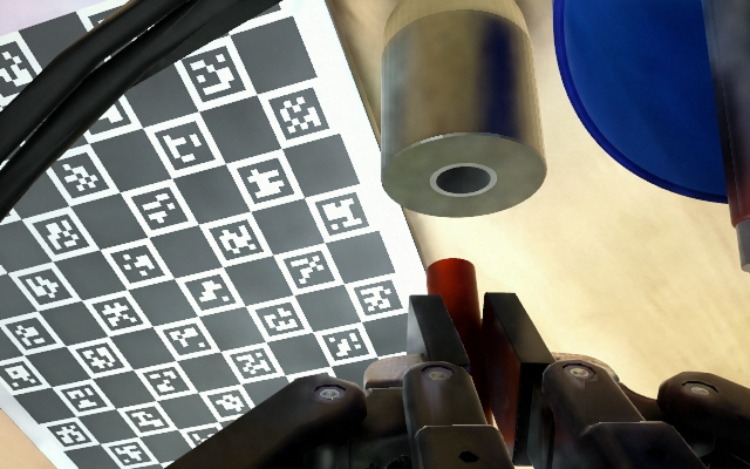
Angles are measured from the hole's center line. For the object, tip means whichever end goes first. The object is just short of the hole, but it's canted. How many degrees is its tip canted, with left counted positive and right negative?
+2°
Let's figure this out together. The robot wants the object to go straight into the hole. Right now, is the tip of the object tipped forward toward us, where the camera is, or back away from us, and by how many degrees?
Back away from us, 4 degrees.
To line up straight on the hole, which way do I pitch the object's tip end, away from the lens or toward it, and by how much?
Toward the lens, 4°
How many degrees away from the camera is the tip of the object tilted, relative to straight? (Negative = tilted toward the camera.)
4°
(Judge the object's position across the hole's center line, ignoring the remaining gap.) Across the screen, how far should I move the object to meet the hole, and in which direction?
4.5 mm to the right
